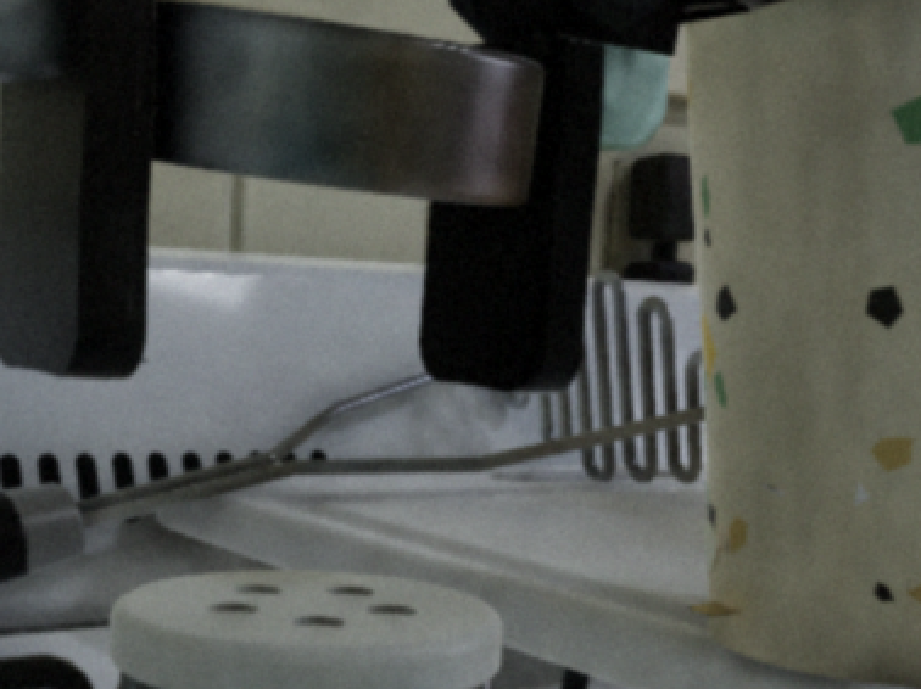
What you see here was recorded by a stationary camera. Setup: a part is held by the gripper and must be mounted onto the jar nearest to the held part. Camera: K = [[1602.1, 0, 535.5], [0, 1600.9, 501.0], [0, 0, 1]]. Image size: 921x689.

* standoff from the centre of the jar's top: 42.9 mm
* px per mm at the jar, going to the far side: 2.0
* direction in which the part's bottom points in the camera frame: [-0.14, 0.97, 0.22]
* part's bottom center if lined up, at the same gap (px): [330, 174]

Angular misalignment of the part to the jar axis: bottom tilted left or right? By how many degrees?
4° left

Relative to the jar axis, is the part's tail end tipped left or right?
right

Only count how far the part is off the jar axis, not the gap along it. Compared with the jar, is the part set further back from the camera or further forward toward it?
Further back
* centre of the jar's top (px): [310, 603]
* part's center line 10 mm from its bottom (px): [322, 73]

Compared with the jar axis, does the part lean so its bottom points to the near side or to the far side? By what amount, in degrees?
6° to the far side
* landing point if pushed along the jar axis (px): [292, 594]
